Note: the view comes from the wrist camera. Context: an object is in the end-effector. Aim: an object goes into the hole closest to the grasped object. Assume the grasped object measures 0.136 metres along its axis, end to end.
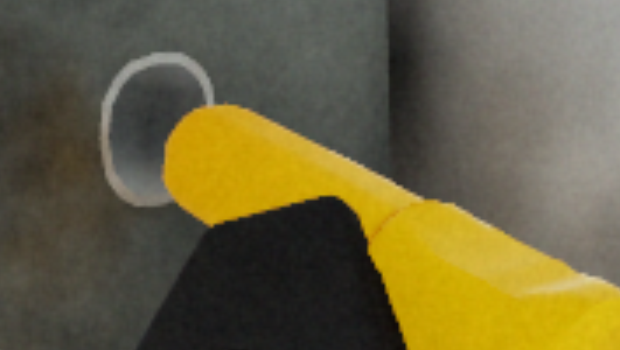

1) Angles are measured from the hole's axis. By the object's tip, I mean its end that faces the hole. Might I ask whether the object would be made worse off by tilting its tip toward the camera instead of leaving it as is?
No
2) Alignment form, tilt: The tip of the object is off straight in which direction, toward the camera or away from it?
The tip is off straight by 4° away from the camera.
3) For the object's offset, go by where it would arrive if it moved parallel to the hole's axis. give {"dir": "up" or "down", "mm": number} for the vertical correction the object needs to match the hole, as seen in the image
{"dir": "up", "mm": 1.5}
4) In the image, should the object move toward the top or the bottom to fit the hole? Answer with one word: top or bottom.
top
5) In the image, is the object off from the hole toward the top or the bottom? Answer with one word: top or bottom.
bottom
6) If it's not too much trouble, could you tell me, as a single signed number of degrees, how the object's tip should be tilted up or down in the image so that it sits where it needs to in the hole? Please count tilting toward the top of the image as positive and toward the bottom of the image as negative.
-13°
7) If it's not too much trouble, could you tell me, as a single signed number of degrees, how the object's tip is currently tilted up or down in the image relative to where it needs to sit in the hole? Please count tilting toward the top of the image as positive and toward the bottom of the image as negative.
+13°
